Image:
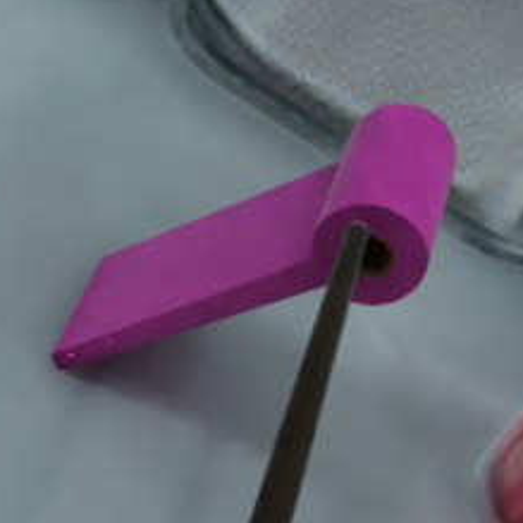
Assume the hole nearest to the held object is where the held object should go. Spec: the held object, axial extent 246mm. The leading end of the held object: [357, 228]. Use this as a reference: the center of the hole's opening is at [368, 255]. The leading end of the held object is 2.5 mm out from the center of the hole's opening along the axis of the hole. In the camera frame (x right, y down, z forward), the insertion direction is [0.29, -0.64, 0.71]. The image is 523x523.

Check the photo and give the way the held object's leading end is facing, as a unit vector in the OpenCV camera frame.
[0.26, -0.64, 0.72]
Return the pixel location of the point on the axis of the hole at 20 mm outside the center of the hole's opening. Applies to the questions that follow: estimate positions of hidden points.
[348, 316]
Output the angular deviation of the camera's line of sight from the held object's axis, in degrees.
31.1°
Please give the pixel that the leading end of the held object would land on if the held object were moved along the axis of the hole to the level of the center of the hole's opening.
[360, 221]
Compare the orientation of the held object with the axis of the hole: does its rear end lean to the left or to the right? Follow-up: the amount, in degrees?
Right, 1.2°
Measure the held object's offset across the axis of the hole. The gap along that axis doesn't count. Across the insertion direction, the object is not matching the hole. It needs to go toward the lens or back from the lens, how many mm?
Back from the lens, 6.3 mm.
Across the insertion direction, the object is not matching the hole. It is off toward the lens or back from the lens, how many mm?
Toward the lens, 6.3 mm.
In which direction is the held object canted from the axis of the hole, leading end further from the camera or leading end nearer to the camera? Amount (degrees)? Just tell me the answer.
Further, 0.9°
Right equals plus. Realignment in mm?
3.3 mm
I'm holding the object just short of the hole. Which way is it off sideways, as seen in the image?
Left.
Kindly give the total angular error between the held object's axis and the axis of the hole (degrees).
1.5°
